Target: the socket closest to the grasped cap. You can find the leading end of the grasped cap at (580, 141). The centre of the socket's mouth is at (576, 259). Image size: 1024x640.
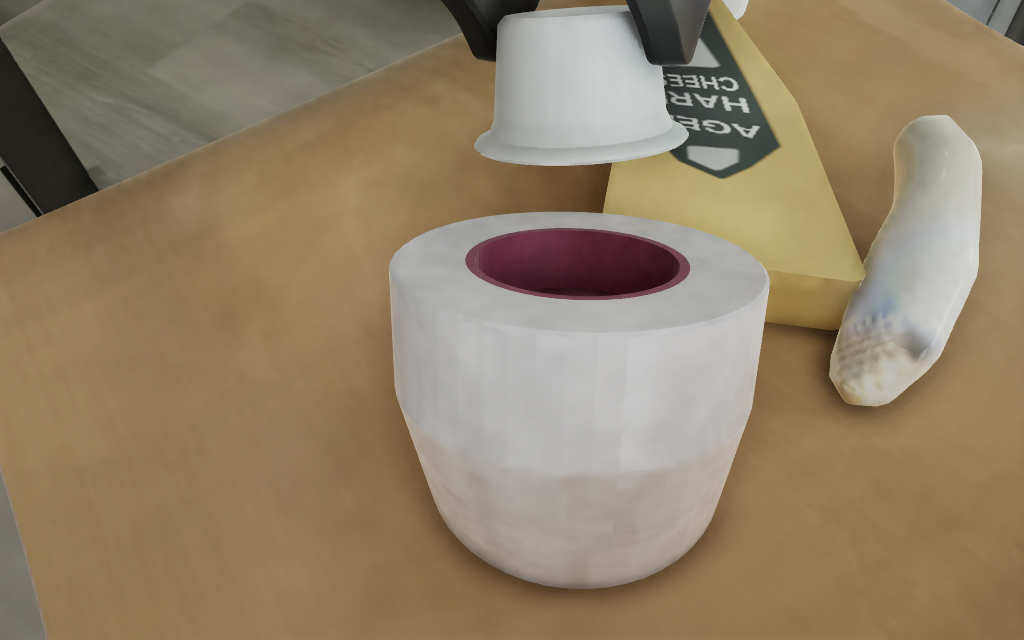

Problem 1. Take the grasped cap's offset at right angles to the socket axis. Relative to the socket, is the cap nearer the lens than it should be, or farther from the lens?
Nearer

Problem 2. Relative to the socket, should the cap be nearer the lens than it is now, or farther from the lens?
Farther

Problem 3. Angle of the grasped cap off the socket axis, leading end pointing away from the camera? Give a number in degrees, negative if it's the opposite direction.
1

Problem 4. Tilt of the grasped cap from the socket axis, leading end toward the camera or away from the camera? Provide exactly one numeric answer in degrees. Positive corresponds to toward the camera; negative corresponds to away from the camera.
-1

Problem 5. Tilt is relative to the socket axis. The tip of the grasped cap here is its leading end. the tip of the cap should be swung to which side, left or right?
left

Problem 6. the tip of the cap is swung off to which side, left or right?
right

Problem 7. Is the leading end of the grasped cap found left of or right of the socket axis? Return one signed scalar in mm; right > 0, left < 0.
0

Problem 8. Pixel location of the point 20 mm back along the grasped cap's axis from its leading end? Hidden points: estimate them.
(576, 25)

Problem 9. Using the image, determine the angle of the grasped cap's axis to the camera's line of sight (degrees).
79°

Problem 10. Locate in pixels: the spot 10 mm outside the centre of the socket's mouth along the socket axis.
(579, 209)

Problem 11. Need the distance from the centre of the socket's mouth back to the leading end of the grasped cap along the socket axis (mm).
23 mm

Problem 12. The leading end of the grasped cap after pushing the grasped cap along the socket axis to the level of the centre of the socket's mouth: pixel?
(574, 262)

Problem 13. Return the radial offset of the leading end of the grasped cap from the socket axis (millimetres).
2 mm
